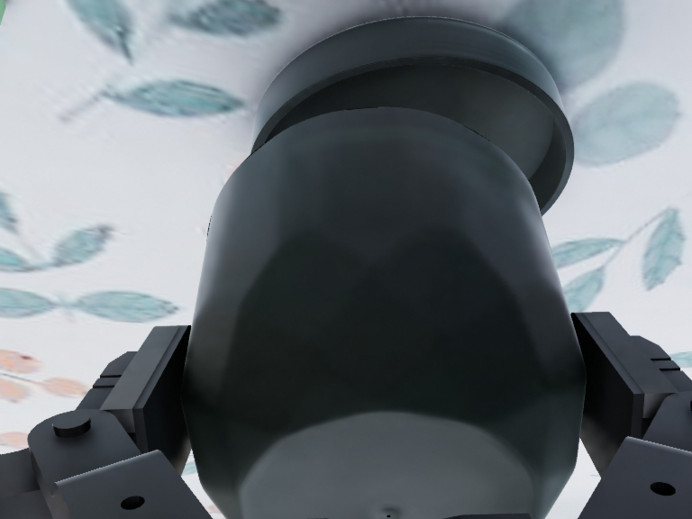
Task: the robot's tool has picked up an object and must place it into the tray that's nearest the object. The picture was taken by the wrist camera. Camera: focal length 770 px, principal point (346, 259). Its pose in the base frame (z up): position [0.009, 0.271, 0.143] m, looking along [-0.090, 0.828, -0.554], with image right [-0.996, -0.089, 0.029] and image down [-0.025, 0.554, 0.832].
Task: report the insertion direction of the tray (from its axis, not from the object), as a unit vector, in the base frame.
[0.00, 0.00, -1.00]
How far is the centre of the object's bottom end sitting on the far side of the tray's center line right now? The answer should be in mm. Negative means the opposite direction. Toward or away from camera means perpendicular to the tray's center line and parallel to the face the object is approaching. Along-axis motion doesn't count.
-9.7
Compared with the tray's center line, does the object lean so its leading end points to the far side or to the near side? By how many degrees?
far side, 21 degrees
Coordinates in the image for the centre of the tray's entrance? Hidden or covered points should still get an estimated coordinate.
(409, 181)
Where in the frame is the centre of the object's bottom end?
(375, 263)
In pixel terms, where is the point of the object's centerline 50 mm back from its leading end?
(384, 428)
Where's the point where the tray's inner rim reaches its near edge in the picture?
(404, 64)
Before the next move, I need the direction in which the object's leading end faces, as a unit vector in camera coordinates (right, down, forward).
[0.00, -0.58, 0.82]
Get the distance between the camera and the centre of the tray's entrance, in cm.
20.2 cm
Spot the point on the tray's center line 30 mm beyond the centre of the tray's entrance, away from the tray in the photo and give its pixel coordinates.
(419, 278)
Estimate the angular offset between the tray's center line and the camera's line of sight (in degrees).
51 degrees
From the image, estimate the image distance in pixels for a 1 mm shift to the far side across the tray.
2.4
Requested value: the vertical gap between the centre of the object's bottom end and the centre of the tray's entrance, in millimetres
31.0 mm
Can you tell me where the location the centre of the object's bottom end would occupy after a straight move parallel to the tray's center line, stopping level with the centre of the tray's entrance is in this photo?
(369, 159)
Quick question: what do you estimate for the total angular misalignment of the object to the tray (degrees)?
21 degrees
